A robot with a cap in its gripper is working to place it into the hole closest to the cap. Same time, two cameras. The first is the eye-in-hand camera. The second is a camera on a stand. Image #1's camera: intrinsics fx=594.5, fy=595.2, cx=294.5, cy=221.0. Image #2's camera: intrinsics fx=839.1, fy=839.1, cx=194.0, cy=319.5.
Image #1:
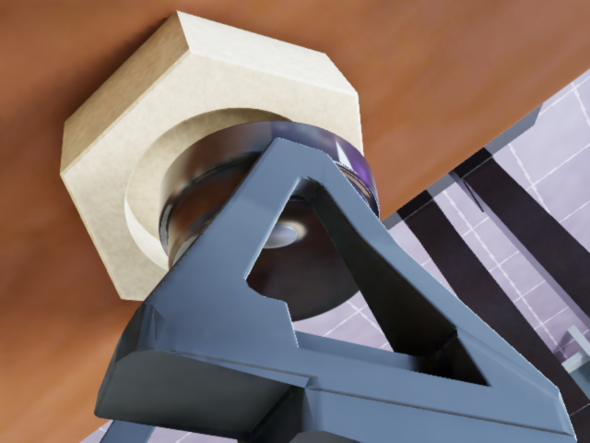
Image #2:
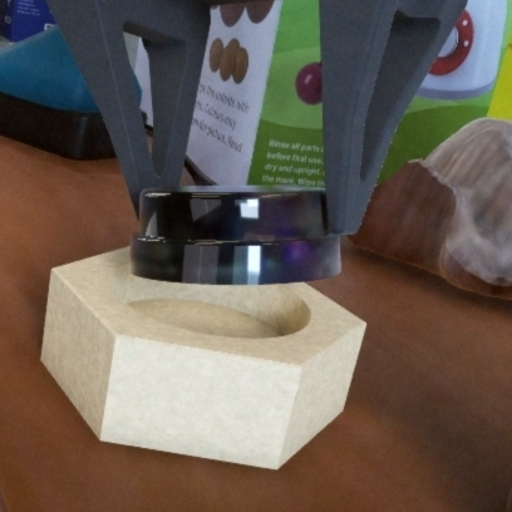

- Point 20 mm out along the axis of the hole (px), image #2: [222, 233]
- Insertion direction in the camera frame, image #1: [-0.26, -0.58, 0.77]
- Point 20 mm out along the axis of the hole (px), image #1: [245, 242]
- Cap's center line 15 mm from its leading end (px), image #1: [272, 245]
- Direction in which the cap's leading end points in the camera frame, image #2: [0.00, 0.98, 0.19]
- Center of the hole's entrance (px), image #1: [232, 203]
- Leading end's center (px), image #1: [268, 205]
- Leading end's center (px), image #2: [234, 269]
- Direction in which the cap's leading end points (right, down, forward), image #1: [-0.10, -0.75, 0.65]
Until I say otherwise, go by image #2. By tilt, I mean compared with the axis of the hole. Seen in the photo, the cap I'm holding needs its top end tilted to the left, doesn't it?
No
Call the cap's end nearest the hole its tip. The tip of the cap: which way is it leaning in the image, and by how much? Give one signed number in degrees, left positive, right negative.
-11°
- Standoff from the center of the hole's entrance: 13 mm
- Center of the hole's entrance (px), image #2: [210, 294]
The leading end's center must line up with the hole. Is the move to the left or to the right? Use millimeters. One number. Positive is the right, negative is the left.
-6
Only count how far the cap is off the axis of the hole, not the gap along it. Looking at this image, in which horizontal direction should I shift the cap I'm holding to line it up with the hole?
To the left.
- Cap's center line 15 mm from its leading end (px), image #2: [234, 218]
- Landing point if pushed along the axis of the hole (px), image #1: [259, 182]
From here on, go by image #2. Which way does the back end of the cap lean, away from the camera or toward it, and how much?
Away from the camera, 10 degrees.
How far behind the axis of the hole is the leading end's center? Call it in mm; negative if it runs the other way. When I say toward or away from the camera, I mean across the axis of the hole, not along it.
-9
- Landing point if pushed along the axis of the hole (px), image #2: [226, 308]
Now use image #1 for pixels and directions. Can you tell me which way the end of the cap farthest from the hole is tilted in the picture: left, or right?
Left
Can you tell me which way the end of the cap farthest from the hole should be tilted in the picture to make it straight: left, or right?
Right
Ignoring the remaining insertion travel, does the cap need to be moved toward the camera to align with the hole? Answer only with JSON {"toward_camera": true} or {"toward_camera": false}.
{"toward_camera": false}
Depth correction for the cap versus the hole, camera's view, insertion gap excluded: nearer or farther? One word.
farther
